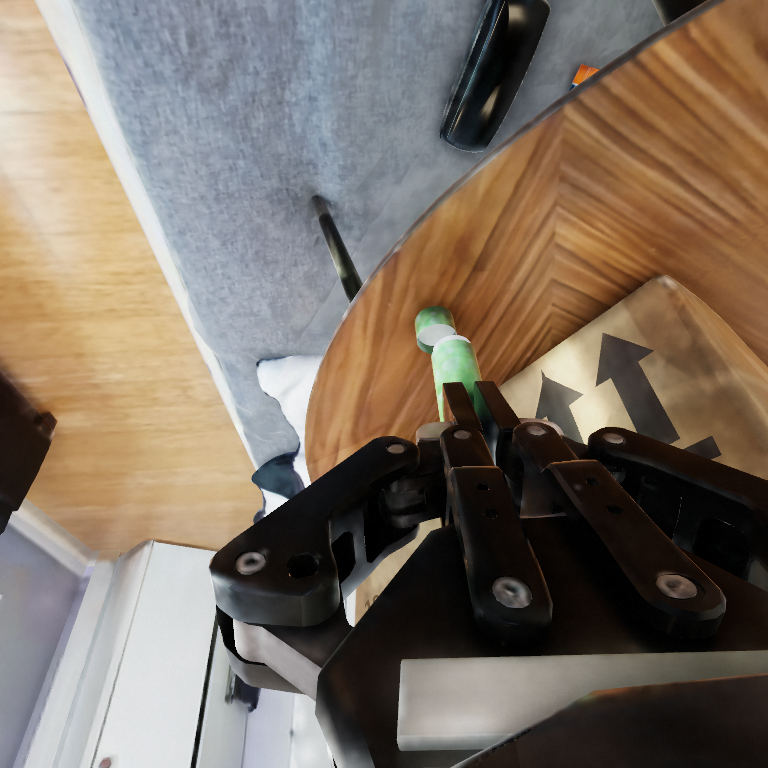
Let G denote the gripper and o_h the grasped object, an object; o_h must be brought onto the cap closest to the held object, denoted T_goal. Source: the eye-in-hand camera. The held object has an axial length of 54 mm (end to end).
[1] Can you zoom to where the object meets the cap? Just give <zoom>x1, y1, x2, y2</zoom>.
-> <zoom>380, 260, 510, 390</zoom>
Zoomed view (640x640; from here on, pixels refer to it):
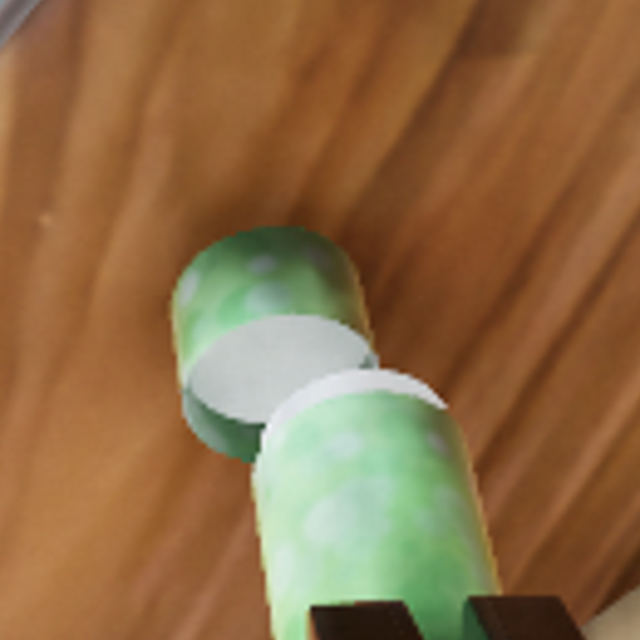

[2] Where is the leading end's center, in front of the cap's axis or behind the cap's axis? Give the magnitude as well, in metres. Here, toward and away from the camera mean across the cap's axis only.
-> 0.006 m in front

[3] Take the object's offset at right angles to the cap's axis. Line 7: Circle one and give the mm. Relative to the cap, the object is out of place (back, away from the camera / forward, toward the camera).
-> Forward, toward the camera, 6 mm

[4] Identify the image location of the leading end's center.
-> (352, 431)

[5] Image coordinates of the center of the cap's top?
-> (275, 357)

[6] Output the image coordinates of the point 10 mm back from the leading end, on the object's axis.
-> (369, 515)

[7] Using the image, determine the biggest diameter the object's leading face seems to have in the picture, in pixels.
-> 191

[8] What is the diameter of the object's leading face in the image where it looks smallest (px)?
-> 135

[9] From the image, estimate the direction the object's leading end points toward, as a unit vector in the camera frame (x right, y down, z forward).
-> [-0.04, -0.74, 0.67]

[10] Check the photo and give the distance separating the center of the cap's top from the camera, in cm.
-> 21.7 cm

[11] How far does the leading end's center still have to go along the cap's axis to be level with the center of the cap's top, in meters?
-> 0.018 m

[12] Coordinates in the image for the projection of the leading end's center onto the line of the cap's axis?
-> (300, 495)

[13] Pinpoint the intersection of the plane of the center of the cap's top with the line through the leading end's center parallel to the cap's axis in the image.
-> (324, 294)
